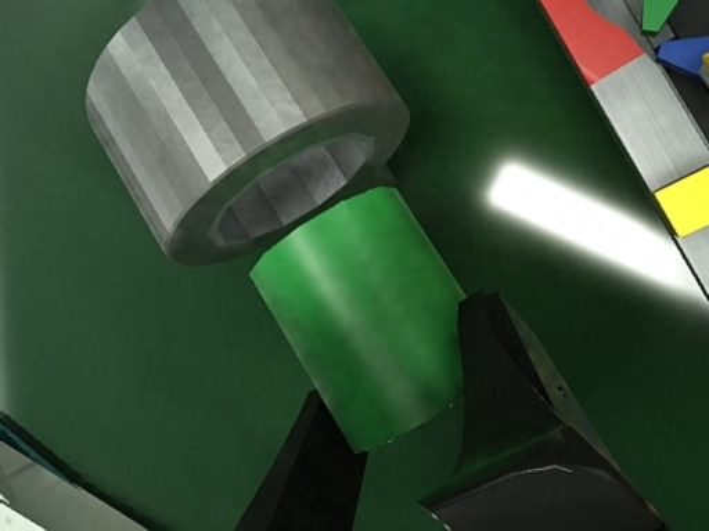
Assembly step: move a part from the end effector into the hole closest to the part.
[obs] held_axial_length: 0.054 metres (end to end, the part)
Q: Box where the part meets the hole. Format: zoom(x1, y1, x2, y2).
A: zoom(100, 30, 530, 460)
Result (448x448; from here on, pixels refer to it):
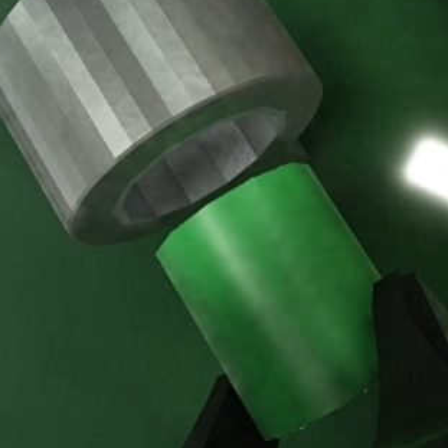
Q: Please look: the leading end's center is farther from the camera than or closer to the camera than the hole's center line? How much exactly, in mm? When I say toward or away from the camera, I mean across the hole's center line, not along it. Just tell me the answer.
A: 5 mm farther
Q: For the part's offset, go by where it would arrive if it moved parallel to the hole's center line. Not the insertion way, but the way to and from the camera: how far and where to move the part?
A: 5 mm closer to the camera
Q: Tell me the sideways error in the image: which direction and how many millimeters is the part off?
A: Right, 1 mm
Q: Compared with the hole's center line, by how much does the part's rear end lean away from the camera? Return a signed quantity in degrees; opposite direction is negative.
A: 0.4
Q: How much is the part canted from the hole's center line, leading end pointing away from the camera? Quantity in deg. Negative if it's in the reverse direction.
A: -0.4
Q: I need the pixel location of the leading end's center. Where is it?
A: x=233, y=212
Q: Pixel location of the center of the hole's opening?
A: x=202, y=169
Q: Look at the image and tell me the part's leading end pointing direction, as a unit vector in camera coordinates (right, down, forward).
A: [-0.52, -0.84, 0.13]
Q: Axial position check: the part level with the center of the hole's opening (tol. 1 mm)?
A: No
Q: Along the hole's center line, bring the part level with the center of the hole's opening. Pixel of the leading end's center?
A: x=208, y=172
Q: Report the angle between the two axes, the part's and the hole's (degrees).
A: 0.5
